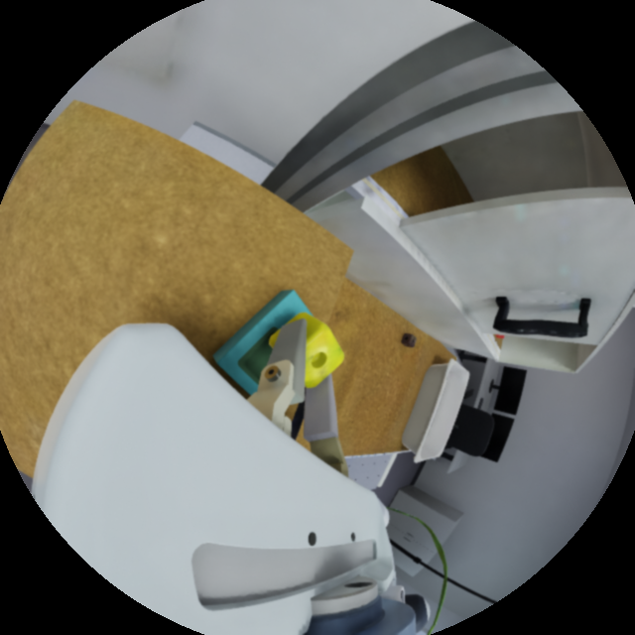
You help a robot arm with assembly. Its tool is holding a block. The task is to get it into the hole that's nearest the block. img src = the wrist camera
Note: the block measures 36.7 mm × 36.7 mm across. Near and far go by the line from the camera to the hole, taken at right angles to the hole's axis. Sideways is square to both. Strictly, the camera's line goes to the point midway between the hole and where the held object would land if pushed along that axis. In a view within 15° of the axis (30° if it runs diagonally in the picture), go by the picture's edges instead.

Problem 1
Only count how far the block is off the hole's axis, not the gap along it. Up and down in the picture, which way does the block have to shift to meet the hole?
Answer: Down

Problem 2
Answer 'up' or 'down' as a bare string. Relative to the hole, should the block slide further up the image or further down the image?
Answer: down

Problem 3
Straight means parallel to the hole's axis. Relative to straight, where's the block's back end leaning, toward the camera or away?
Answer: It's leaning away from the camera.

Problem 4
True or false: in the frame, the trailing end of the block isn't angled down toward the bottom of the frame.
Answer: False

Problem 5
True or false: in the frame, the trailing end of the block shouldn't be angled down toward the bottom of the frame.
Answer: True

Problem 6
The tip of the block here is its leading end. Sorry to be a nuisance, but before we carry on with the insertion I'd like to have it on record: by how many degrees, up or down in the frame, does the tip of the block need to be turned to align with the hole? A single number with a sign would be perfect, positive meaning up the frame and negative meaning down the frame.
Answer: -12°
